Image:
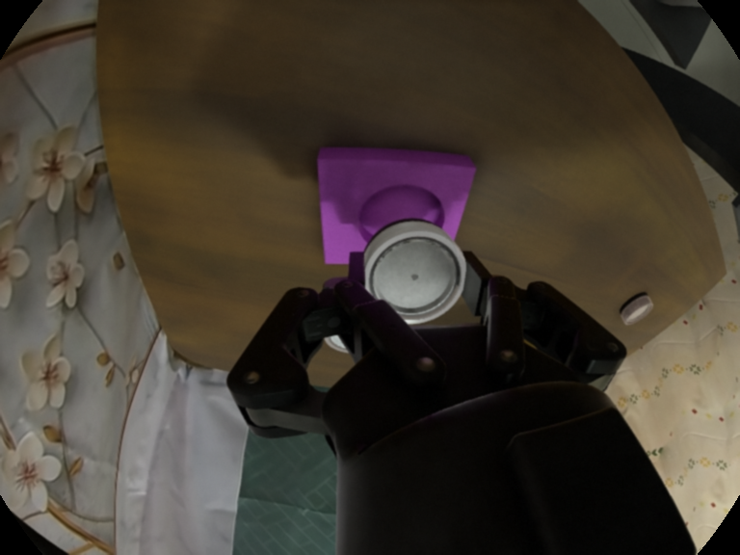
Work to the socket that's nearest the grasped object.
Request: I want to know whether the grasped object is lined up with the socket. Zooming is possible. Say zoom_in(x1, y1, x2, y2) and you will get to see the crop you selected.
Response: zoom_in(280, 160, 470, 350)
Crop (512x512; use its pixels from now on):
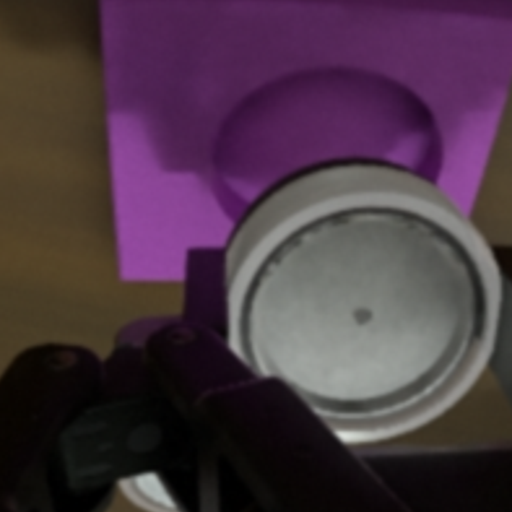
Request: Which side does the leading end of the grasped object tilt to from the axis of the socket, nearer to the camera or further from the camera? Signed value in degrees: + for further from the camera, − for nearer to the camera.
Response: 21
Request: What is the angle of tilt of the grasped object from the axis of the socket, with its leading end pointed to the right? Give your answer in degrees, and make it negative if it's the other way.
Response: -5
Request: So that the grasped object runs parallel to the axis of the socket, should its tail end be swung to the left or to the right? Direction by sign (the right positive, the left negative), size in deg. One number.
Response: -5
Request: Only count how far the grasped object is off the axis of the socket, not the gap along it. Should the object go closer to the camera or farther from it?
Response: Closer
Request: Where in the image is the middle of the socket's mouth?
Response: [326, 167]
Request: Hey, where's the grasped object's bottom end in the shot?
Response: [348, 278]
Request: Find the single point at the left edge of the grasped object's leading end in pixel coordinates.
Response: [222, 304]
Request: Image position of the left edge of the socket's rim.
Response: [210, 187]
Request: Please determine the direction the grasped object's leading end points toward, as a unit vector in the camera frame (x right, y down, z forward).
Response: [-0.04, -0.47, 0.88]
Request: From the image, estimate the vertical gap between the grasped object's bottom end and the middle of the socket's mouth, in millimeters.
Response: 36.9 mm
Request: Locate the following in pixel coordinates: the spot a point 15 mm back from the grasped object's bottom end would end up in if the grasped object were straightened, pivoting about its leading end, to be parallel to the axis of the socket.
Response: [356, 330]
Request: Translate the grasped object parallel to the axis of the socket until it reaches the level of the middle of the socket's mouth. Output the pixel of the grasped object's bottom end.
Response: [330, 174]
